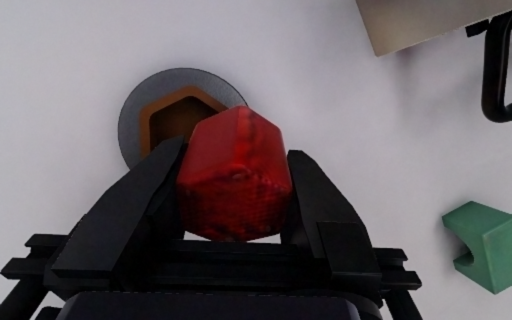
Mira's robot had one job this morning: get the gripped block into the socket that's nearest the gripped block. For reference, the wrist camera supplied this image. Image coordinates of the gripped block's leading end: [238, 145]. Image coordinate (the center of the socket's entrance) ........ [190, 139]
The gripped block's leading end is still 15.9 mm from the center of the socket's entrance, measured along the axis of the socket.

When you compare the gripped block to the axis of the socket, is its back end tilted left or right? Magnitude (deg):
7.4 deg left
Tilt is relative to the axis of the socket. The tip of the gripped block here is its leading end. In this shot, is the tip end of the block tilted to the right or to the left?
It's tilted to the right.
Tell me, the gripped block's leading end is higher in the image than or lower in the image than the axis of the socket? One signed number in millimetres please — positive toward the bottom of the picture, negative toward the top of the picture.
1.8
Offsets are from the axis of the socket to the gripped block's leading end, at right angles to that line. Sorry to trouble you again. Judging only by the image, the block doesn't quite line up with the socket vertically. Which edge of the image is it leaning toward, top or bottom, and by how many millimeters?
Bottom, 1.8 mm
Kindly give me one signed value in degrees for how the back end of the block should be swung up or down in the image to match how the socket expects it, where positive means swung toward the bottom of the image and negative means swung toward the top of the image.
-25.5°
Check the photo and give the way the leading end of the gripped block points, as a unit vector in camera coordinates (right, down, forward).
[-0.01, -0.62, 0.79]
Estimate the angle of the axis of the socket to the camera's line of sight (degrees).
10.4
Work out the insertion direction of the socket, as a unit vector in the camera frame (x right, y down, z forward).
[-0.16, -0.21, 0.96]
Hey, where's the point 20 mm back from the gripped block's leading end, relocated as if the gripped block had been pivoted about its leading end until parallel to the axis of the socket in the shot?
[242, 153]
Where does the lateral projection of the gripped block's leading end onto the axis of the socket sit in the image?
[185, 143]
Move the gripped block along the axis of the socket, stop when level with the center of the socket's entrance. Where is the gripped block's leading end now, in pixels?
[236, 141]
